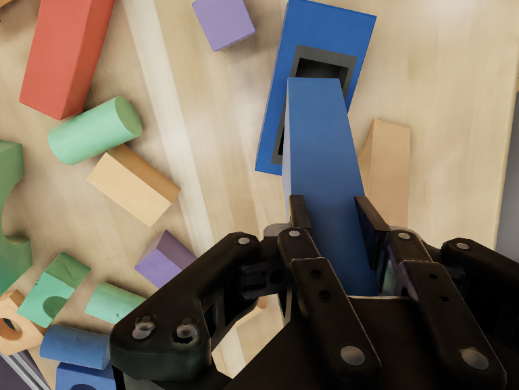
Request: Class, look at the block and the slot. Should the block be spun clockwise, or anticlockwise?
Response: clockwise

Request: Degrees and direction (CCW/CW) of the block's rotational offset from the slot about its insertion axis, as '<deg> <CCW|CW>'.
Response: 9 CCW

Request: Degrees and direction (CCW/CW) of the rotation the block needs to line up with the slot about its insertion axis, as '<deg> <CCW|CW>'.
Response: 9 CW

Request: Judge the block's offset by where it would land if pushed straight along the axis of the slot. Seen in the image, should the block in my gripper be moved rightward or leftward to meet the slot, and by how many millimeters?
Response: Rightward, 4.5 mm

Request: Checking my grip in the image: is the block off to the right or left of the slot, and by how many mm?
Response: Left, 4.5 mm

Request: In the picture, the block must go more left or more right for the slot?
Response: More right

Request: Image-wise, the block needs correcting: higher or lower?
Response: Higher

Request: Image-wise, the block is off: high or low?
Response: Low
